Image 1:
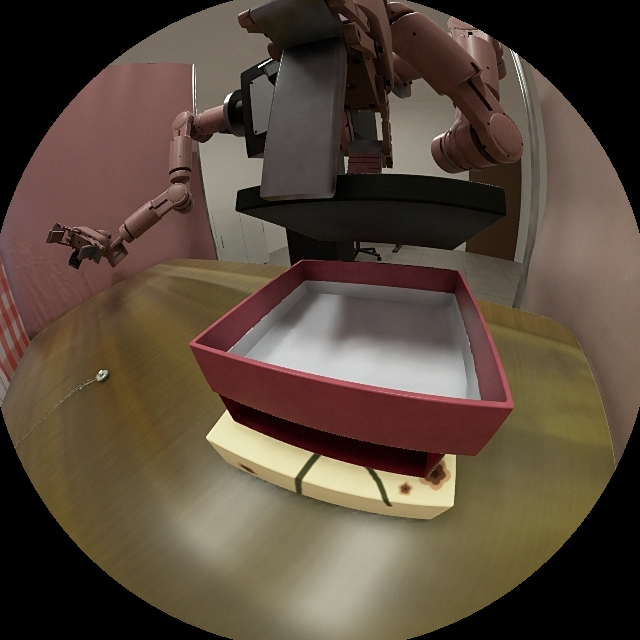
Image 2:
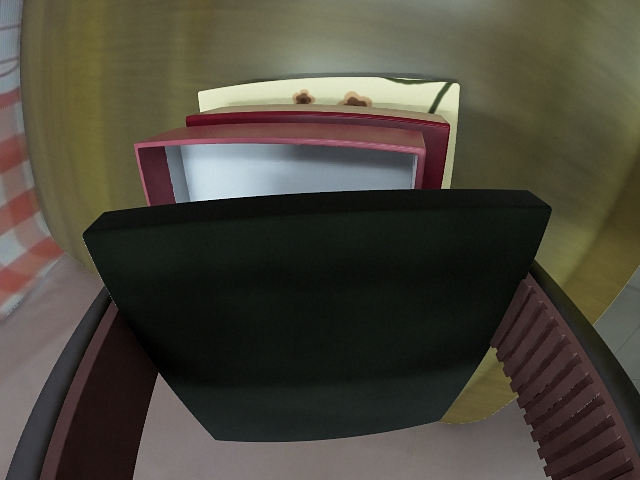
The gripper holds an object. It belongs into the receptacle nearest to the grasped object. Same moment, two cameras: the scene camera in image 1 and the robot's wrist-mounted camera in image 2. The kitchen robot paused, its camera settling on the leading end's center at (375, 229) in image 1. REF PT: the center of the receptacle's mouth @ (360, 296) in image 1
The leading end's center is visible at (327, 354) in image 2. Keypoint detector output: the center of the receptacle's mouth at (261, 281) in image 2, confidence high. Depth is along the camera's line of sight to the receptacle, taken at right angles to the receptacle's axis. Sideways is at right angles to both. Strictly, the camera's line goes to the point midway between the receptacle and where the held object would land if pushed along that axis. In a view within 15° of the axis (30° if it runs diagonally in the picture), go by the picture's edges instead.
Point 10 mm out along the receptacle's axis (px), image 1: (359, 268)
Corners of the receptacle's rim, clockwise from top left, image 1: (192, 342), (302, 260), (458, 271), (509, 403)
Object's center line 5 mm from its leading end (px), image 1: (375, 218)
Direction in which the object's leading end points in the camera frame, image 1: [-0.06, 0.98, 0.21]
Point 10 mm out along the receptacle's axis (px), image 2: (246, 303)
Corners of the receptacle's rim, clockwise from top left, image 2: (136, 146), (420, 153), (376, 383), (195, 334)
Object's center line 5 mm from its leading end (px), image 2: (329, 371)
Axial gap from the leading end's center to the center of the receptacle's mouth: 19.0 mm
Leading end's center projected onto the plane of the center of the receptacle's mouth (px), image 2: (345, 300)
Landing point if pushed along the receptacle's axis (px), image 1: (375, 272)
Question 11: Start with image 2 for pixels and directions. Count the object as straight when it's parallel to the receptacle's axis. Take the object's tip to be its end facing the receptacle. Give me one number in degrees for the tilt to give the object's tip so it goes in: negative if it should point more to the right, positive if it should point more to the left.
-20°
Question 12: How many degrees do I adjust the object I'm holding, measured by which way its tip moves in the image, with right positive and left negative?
20°
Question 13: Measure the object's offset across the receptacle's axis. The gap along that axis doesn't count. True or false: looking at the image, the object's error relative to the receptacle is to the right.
True
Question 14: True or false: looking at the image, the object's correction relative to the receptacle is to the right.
False
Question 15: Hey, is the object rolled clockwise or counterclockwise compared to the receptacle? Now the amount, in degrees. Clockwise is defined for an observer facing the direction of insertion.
Counterclockwise, 1 deg
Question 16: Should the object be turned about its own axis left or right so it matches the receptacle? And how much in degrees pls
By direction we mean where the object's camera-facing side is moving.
Right, 1 deg
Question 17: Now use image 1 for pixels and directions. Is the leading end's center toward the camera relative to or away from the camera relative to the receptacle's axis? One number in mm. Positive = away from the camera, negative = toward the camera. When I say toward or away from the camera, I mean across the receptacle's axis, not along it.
24.9
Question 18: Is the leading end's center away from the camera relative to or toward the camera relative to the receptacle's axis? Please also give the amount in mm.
Away, 24.9 mm
